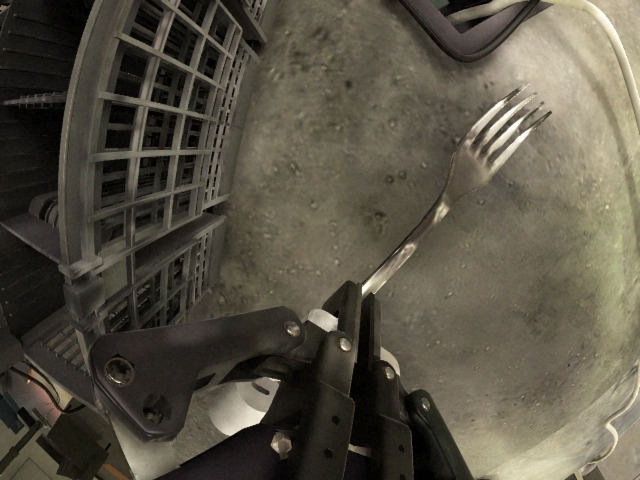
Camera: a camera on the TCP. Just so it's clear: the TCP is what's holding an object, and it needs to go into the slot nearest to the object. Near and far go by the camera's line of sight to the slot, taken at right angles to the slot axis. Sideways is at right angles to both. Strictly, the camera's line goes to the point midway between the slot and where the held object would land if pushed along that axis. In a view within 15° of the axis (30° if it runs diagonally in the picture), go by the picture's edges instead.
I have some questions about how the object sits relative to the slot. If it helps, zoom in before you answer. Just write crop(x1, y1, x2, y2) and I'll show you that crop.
crop(220, 340, 320, 440)
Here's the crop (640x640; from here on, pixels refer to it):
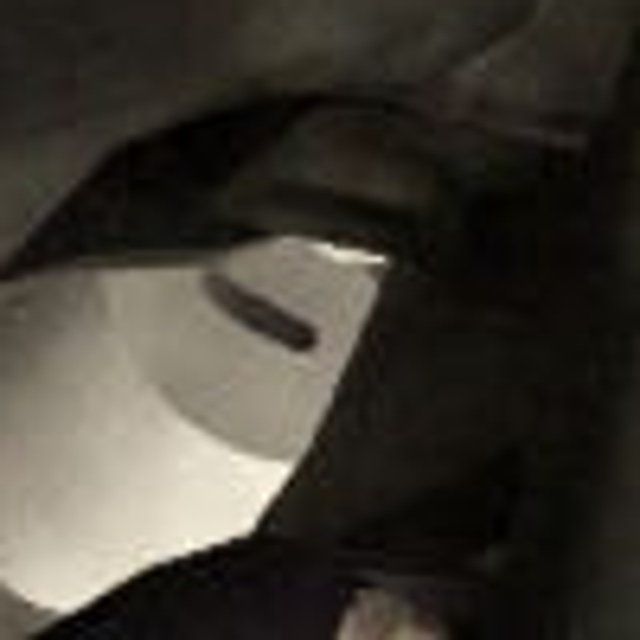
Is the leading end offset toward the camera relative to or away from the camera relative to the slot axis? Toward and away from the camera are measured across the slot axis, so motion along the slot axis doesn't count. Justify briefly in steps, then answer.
Leading end at [327, 249], slot at [257, 314]
Gap along the axis ≈ 17.2 mm
Pushed straight in, it lands at [238, 331]
Its miss has a component of 25.2 px toward the camera
Scale that way ≈ 7.08 px/mm
Offset = 25.2 / 7.08 = 3.6 mm
Answer: toward
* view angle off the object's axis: 46 degrees
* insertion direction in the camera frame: [-0.60, 0.75, 0.27]
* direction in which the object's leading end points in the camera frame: [-0.62, 0.74, 0.28]
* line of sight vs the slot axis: 43 degrees
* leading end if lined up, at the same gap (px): [346, 232]
